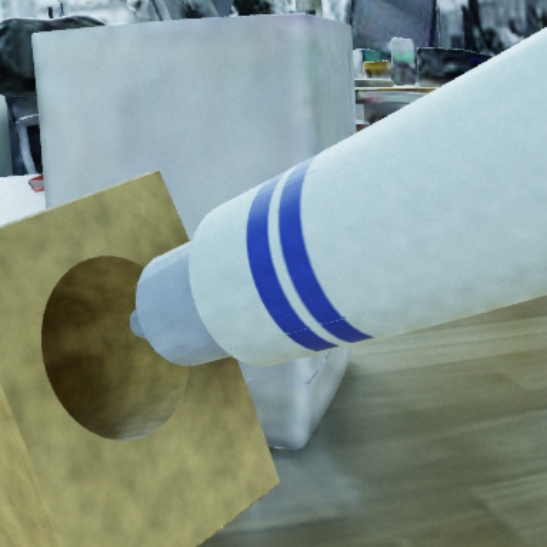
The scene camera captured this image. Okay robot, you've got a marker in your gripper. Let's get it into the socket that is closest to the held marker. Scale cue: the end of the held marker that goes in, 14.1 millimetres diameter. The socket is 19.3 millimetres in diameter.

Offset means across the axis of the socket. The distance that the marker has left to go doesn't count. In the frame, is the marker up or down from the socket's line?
It's up from the line in the frame.
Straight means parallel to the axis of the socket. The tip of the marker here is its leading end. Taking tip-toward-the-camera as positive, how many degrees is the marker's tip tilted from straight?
-3 degrees
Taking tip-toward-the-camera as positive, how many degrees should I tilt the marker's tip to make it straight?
3 degrees
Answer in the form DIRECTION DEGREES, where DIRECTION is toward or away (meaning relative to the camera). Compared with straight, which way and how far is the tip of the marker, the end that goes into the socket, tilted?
away 3
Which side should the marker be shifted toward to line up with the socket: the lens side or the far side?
the lens side
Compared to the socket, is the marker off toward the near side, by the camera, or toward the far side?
Toward the far side, 1.1 mm.
